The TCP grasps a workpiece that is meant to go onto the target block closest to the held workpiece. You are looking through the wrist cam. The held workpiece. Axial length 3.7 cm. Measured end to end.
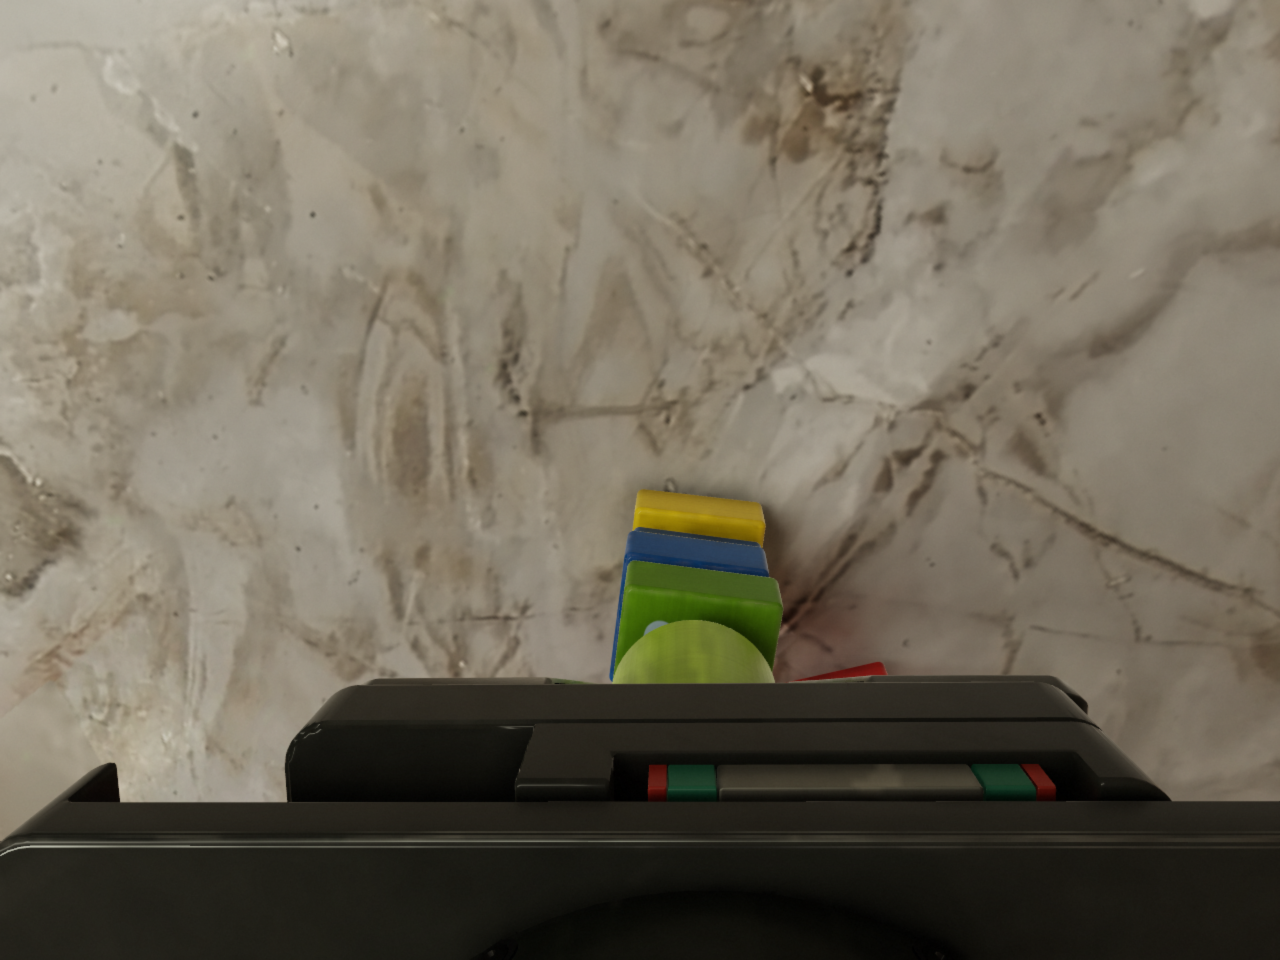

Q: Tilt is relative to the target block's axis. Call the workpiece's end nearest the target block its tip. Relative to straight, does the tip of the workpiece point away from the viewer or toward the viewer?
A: away

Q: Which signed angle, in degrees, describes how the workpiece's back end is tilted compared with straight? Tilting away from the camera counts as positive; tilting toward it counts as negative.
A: -9°
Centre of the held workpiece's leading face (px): [693, 698]
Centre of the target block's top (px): [693, 667]
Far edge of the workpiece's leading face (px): [694, 776]
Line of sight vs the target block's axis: 27°
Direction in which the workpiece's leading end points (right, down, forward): [0.04, -0.15, 0.99]
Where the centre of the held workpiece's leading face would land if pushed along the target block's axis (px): [693, 669]
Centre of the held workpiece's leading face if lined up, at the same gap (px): [694, 697]
